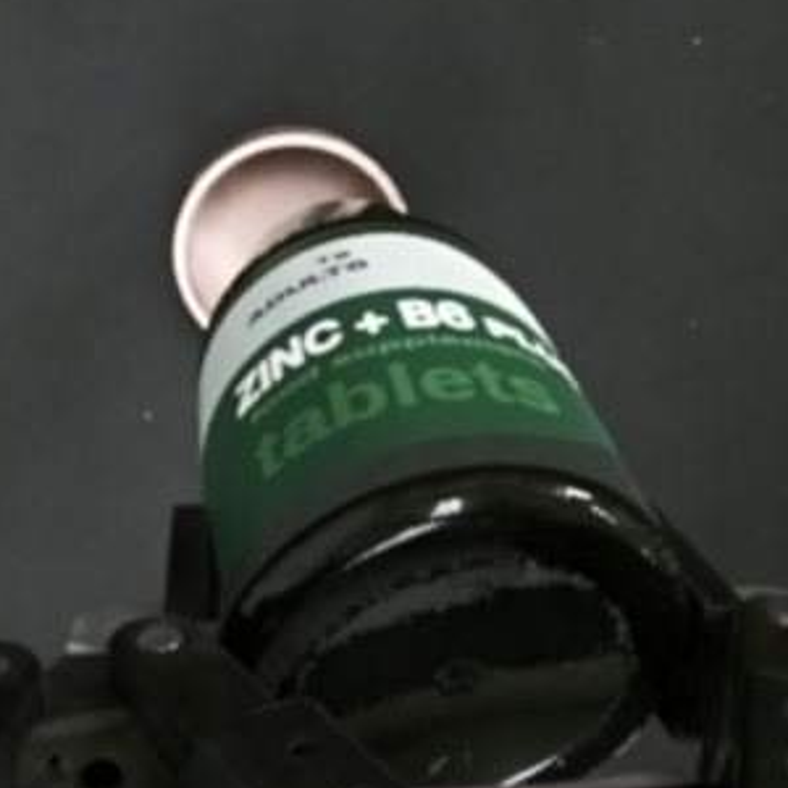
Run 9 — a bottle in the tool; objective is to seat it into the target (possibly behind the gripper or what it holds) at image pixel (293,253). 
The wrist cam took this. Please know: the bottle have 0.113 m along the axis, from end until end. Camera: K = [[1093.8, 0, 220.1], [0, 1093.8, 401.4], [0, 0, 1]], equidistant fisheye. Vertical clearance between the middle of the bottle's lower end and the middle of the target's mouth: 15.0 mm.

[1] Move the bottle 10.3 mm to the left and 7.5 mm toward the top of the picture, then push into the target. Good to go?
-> Not yet. Swing the bottle's tail end 3° to the left and 9° toward the top of the picture, pivoting on its leading end. Then make that move, and guide it straight in.
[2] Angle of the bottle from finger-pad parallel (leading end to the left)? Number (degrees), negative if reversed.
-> 1
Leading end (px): (345, 304)
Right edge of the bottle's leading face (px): (454, 303)
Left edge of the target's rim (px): (183, 252)
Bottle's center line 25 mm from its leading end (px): (363, 361)
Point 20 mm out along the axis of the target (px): (298, 275)
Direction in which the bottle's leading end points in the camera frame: [-0.04, -0.51, 0.86]
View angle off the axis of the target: 14°
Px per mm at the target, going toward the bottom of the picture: 4.4
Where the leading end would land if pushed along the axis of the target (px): (338, 286)
